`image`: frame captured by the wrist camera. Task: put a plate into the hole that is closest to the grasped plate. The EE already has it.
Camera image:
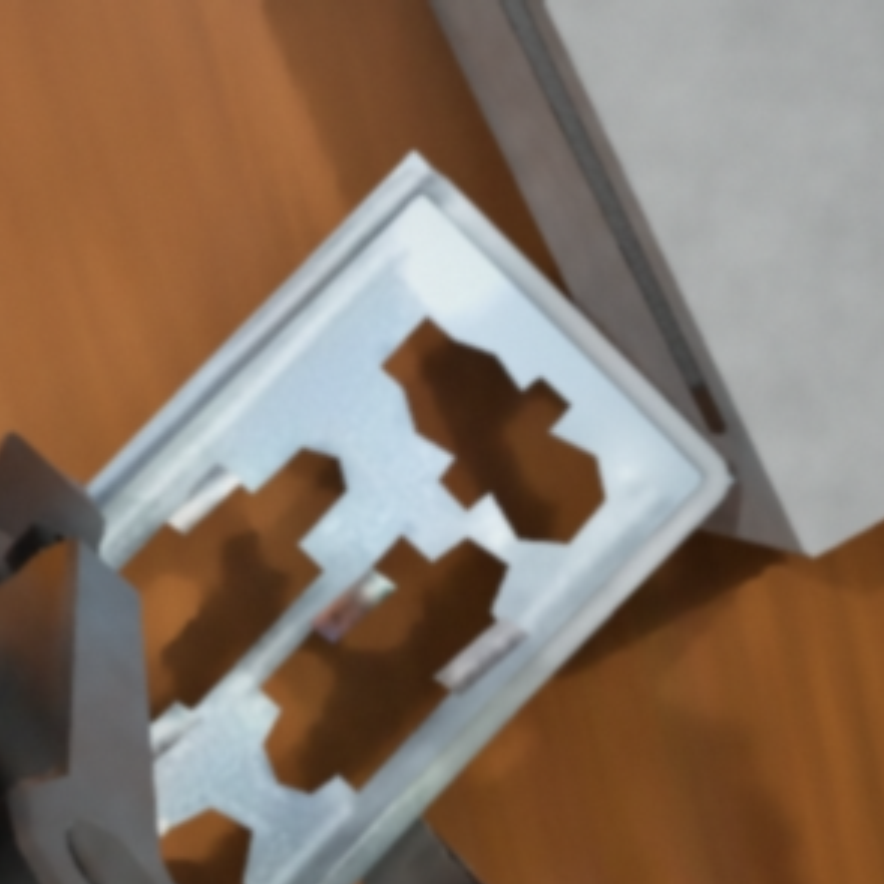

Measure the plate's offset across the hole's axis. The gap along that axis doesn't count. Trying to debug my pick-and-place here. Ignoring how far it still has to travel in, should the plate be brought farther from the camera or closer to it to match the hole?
Farther
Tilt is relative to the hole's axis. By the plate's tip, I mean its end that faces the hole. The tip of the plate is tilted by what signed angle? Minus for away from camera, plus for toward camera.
-3°
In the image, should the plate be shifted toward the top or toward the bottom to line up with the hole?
Toward the top
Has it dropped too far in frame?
Yes
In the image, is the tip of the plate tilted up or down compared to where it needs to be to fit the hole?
up
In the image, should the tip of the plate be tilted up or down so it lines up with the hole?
down
